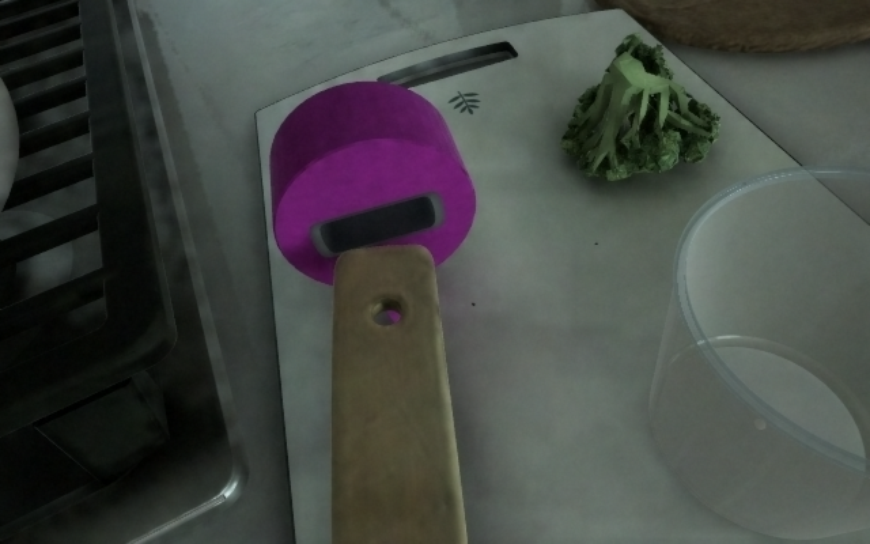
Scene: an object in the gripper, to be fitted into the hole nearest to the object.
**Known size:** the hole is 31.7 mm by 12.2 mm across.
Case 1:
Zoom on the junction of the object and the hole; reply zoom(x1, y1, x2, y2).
zoom(200, 114, 630, 544)
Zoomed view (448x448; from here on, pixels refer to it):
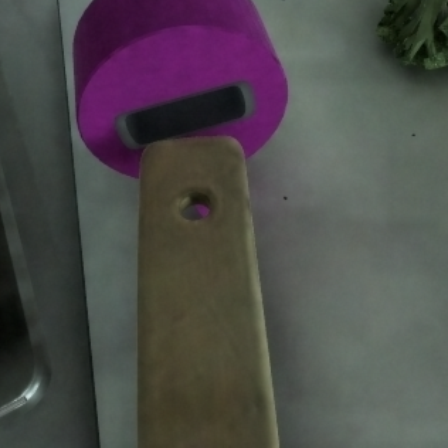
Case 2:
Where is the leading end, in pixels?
(192, 141)
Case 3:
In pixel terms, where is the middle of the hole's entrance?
(186, 116)
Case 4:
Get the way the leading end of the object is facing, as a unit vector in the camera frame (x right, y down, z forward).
[-0.09, -0.84, 0.54]
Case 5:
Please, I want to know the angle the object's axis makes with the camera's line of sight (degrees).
54.6 degrees
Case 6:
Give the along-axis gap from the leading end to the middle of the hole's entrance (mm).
9 mm
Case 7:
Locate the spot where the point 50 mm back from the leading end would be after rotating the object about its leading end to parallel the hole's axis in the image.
(235, 326)
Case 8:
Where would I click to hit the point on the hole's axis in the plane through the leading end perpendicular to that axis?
(192, 141)
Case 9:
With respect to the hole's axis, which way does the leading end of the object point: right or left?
Right
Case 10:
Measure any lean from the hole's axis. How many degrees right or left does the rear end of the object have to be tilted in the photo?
8.4° right.
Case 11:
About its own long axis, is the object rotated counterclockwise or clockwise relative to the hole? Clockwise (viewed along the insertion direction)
Clockwise
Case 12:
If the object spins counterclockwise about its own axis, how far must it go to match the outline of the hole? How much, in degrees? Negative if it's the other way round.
6.8
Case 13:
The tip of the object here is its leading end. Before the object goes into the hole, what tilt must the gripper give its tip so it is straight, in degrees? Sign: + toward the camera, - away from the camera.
-6.2°
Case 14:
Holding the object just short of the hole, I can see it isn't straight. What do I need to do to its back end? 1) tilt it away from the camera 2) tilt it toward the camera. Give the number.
2
